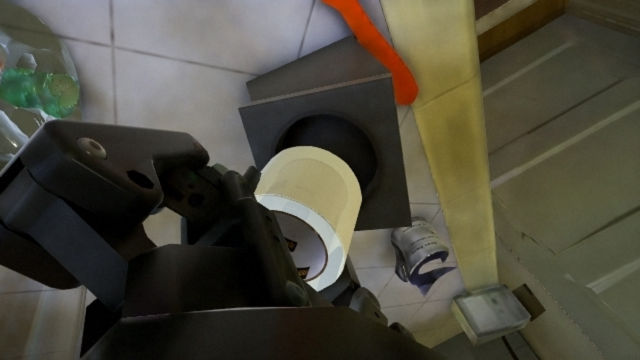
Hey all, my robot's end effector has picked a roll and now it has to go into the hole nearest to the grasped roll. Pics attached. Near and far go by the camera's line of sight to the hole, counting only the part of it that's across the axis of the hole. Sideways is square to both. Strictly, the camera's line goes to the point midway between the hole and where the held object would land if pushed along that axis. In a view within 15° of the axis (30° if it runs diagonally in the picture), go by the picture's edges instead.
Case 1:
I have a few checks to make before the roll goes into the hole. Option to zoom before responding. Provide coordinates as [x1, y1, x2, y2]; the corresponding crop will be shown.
[210, 80, 410, 280]
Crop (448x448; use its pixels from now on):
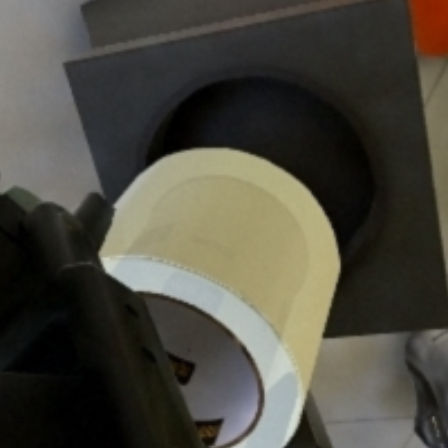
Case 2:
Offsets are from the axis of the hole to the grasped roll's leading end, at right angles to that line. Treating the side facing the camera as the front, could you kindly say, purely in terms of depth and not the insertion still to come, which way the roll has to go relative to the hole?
Toward the front
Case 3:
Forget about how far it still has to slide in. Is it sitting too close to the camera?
No
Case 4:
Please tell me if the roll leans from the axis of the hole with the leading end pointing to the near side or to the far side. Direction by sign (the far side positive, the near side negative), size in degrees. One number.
-8.0
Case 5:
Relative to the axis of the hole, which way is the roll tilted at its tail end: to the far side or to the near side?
Far side
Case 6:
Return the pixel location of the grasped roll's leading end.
(226, 250)
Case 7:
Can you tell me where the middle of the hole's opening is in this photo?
(256, 192)
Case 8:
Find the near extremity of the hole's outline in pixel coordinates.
(310, 89)
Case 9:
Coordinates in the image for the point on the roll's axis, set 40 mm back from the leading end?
(173, 352)
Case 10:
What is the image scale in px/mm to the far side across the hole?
3.6
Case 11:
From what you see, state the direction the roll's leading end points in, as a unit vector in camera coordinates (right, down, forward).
[0.25, -0.51, 0.82]
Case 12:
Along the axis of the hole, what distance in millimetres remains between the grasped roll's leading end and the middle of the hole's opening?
7.4 mm
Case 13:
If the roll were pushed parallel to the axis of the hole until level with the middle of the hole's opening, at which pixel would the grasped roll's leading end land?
(232, 238)
